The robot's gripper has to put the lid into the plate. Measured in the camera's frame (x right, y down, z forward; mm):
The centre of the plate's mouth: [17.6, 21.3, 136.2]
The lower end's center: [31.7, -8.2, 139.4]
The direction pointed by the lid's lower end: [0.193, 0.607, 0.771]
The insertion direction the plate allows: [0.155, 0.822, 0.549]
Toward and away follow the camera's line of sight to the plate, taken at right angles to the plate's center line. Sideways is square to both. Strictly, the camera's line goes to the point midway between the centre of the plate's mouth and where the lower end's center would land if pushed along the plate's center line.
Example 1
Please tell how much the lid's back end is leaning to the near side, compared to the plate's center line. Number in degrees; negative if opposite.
+18
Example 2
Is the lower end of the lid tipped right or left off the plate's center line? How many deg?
Right, 1°
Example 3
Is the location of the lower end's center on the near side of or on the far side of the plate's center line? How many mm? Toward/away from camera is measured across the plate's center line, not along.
Far side, 20.8 mm
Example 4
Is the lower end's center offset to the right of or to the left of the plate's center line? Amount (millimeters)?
Right, 15.4 mm
